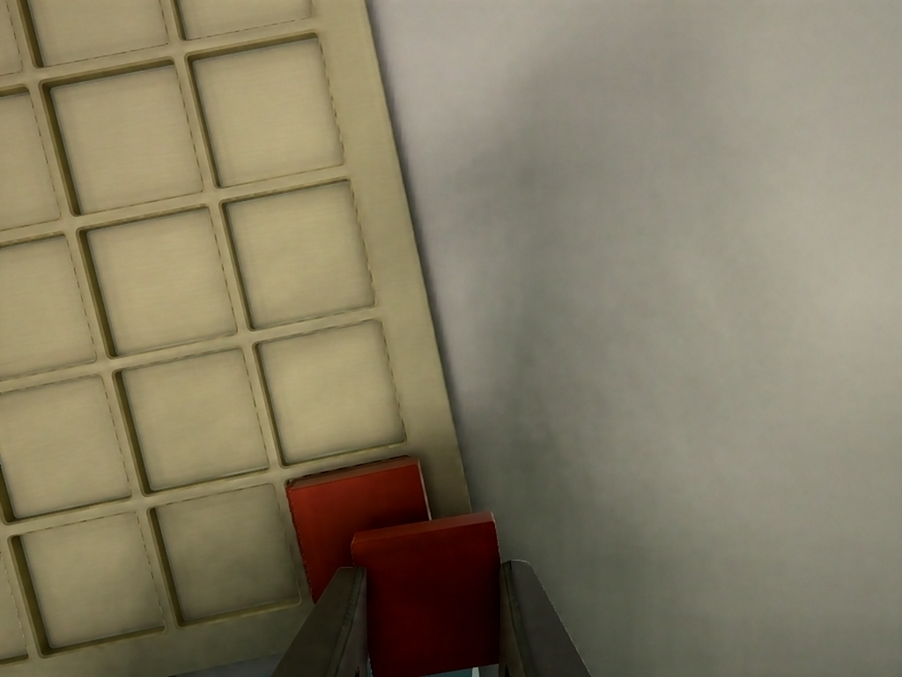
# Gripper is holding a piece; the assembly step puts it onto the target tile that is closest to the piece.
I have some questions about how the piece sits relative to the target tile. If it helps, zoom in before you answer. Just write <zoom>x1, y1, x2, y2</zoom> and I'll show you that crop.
<zoom>110, 117, 670, 677</zoom>
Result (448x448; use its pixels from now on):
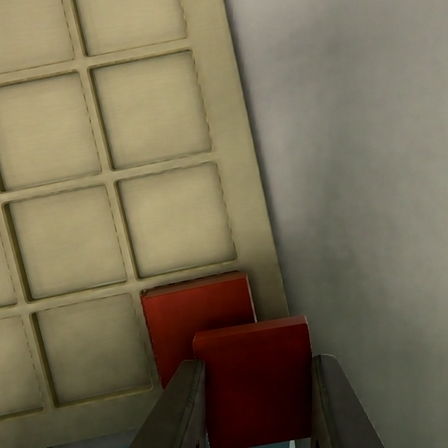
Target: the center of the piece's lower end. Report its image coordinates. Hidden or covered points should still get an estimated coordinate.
[259, 376]
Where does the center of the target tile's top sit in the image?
[205, 338]
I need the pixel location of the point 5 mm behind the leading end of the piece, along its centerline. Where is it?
[258, 388]
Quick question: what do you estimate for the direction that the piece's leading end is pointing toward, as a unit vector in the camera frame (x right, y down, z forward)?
[-0.02, -0.04, 1.00]
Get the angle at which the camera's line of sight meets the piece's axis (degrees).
27 degrees
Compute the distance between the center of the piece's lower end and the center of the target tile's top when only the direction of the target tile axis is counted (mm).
6.5 mm
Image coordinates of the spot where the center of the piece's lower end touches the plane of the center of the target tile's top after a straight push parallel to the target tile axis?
[259, 362]
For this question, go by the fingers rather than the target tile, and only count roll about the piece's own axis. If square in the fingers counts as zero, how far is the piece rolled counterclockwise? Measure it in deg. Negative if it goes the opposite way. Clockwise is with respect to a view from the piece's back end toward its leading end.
+9
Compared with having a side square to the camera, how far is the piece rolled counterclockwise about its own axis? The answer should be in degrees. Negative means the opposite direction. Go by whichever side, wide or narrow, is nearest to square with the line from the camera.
+10
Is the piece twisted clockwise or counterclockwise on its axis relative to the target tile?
clockwise
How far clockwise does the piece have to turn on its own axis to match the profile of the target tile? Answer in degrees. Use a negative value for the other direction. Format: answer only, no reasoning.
-3
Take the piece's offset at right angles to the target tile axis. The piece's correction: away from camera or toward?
Toward the camera.
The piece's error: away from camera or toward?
Away from the camera.
